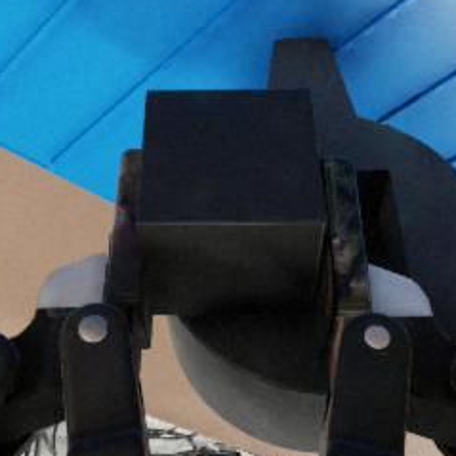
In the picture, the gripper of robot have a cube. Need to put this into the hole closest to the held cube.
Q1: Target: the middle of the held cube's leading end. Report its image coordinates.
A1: (229, 248)

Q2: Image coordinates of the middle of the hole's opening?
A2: (322, 232)

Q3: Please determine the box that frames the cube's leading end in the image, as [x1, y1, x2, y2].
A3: [150, 189, 310, 316]

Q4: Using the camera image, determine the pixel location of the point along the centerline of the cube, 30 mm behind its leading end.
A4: (229, 167)

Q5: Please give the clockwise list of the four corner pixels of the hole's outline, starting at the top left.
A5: (242, 174), (389, 169), (414, 299), (247, 303)

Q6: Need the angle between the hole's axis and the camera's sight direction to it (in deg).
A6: 34.8 deg

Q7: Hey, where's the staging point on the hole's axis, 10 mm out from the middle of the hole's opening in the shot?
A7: (325, 207)

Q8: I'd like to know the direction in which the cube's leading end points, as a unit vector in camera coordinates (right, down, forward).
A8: [0.01, 0.63, 0.78]

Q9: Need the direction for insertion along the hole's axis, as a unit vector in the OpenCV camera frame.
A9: [0.04, 0.62, 0.78]

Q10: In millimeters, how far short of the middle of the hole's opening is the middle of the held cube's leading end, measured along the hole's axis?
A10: 2 mm

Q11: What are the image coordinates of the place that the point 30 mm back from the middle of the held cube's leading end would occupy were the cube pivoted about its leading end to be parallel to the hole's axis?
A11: (225, 167)

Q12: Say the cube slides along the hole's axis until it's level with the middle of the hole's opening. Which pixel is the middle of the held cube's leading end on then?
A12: (229, 253)

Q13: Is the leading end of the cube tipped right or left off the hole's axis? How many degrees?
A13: Left, 1.5 deg

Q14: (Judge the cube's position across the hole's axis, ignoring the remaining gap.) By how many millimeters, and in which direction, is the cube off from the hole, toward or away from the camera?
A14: 7 mm toward the camera

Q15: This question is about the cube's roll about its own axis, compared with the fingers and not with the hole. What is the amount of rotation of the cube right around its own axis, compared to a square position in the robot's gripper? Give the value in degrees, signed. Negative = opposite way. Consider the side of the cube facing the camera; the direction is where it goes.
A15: 1.2

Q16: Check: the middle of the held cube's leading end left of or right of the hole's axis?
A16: Left

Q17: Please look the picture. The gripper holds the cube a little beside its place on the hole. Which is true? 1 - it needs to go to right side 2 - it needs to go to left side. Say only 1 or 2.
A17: 1
